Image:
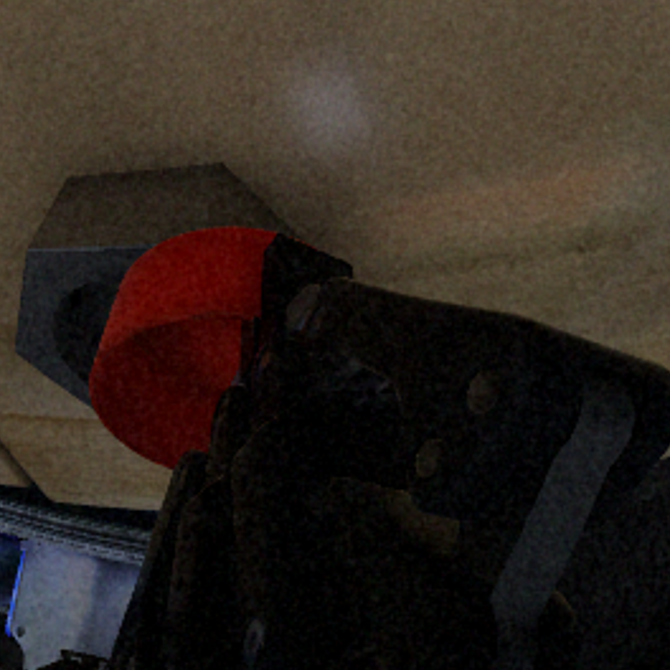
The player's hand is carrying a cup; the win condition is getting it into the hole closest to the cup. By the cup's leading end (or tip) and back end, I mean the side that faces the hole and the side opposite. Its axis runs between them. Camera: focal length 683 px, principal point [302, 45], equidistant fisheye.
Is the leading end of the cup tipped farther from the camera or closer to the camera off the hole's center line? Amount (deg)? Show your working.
Leading end at [239, 316]
20 mm back along its center line: [235, 367]
If it were straight, that would be at [230, 368]
The difference has a component of 1.8 px closer to the camera
At about 2.23 px/mm, that's 1.8 / 2.23 = 0.8 mm
Its back end leans asin(0.8 / 20) = 2° that way, so its leading end points farther from the camera
Answer: Farther, 2°
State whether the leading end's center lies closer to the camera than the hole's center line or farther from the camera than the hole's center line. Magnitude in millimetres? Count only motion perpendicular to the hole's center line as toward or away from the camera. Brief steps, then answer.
Leading end at [239, 316], hole at [157, 356]
Gap along the axis ≈ 4.2 mm
Pushed straight in, it lands at [241, 305]
Its miss has a component of 68.9 px closer to the camera
Scale that way ≈ 2.03 px/mm
Offset = 68.9 / 2.03 = 33.9 mm
Answer: Closer, 33.9 mm
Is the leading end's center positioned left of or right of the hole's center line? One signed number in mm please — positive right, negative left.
21.3
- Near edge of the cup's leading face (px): [264, 226]
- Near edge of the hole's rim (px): [171, 283]
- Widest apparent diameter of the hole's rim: 222 px
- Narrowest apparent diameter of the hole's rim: 132 px
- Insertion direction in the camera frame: [0.06, -0.41, 0.91]
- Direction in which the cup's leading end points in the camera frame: [-0.02, -0.39, 0.92]
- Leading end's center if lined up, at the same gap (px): [155, 366]
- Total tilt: 5°
